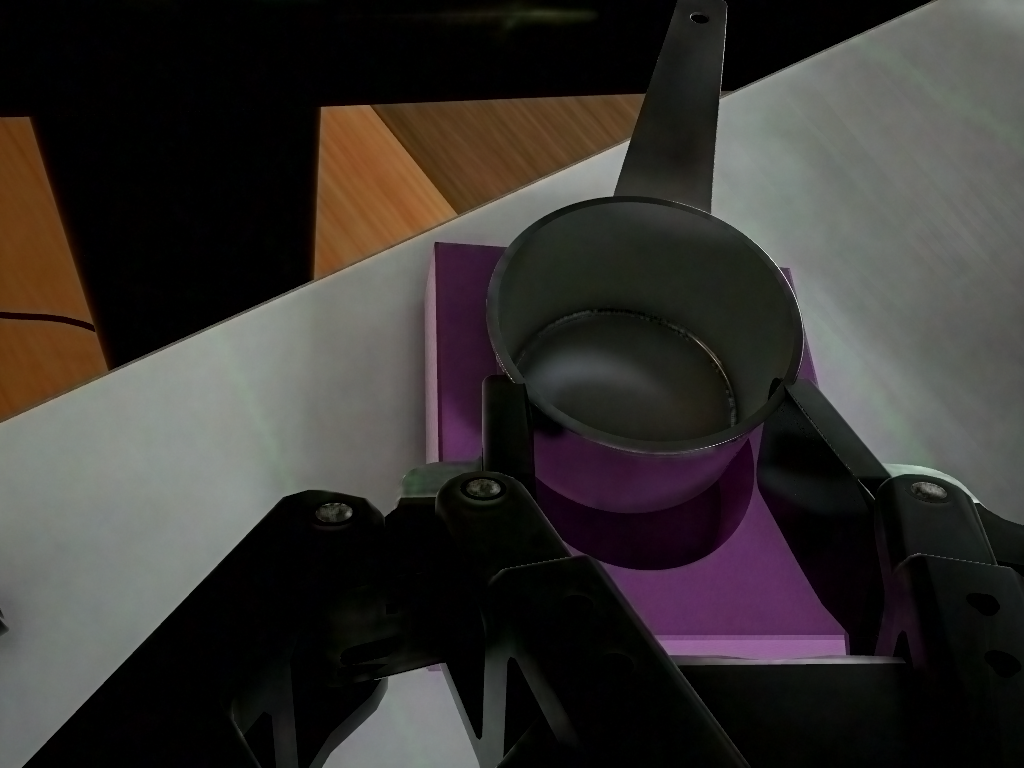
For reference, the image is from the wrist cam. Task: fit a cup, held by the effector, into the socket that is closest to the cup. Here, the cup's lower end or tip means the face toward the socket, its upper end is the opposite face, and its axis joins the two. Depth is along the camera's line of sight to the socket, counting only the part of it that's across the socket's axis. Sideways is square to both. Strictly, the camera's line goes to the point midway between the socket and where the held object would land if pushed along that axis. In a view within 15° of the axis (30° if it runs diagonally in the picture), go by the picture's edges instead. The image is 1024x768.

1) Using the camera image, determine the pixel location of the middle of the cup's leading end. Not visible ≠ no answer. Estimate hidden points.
(619, 406)
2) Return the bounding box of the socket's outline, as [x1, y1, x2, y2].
[506, 338, 754, 570]
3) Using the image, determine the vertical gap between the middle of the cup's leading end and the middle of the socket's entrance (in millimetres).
8.1 mm
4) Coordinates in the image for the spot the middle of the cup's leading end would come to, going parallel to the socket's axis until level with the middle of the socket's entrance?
(608, 425)
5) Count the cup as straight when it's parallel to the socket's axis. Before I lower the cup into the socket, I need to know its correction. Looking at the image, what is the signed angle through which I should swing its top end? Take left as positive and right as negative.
-8°
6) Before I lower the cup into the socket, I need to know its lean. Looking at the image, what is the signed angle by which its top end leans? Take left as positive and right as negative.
8°
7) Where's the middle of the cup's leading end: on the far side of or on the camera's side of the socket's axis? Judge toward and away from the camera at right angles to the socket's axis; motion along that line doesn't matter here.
Far side
